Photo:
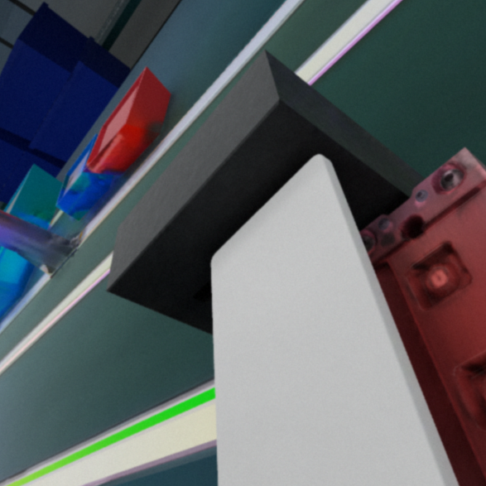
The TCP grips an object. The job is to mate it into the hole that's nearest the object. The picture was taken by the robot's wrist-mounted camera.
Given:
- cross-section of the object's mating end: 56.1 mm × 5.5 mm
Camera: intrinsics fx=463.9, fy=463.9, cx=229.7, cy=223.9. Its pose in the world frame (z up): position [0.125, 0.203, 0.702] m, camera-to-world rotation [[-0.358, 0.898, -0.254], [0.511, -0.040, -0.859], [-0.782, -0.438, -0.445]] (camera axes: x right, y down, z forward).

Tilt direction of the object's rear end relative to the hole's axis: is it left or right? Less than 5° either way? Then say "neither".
neither

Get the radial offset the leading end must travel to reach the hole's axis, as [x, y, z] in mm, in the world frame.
[18.4, -21.8, -14.9]

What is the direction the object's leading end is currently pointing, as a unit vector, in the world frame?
[-0.76, -0.65, -0.01]

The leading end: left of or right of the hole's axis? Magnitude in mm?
10.2 mm right

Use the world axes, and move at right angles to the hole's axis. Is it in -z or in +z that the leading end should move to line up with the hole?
-z

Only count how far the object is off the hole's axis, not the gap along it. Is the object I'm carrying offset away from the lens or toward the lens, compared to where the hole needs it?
It's offset toward the lens.

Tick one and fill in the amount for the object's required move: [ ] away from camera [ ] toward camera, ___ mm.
Away from camera, 30.5 mm

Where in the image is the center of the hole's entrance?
(243, 261)

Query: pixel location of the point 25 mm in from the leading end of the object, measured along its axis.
(275, 265)

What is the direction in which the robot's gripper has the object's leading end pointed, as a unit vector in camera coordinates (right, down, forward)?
[-0.05, -0.66, 0.75]

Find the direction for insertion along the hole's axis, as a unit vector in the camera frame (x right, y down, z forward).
[-0.06, -0.66, 0.75]

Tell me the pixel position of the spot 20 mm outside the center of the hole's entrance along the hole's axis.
(248, 301)

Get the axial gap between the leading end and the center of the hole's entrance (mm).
7.9

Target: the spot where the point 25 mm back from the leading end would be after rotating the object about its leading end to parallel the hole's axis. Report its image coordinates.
(275, 266)

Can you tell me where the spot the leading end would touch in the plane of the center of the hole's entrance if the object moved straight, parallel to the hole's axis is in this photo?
(262, 196)
